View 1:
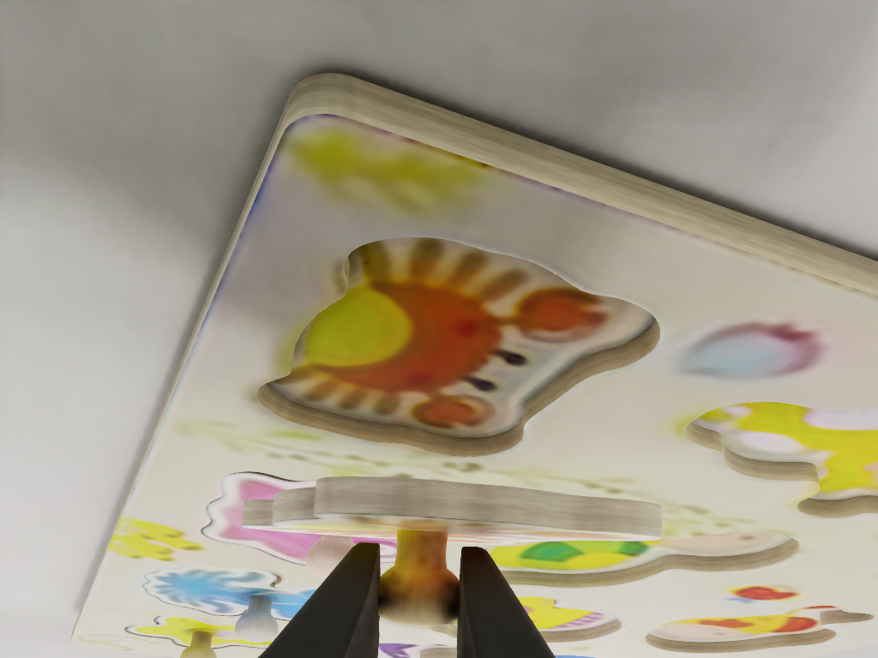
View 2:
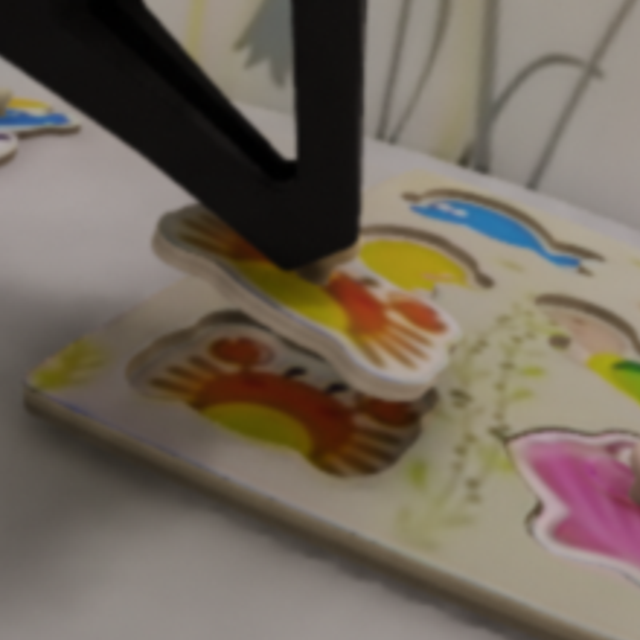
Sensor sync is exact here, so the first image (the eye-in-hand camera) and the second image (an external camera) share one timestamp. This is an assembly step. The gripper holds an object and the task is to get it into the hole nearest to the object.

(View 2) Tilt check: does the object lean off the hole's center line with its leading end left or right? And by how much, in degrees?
left, 14.6°

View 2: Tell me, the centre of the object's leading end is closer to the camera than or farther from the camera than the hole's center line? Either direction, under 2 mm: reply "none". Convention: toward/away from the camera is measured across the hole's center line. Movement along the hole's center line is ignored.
none

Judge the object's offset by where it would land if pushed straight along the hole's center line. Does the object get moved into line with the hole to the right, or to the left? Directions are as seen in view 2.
left

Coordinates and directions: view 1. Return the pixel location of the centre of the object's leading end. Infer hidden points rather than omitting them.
(433, 504)

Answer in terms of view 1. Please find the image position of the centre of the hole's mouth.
(444, 371)

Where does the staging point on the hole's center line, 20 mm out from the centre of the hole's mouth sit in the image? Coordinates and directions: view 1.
(436, 503)

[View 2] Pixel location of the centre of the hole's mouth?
(285, 379)

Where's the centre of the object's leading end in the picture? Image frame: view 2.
(310, 293)

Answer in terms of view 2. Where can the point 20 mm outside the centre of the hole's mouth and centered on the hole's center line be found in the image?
(302, 288)

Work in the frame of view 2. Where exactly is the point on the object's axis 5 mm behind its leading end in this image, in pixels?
(322, 271)

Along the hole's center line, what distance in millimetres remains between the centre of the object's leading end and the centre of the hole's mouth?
19.5 mm

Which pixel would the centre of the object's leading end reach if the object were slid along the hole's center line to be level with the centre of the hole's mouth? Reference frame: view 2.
(294, 382)

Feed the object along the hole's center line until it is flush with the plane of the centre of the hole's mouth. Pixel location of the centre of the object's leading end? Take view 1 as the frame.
(441, 376)
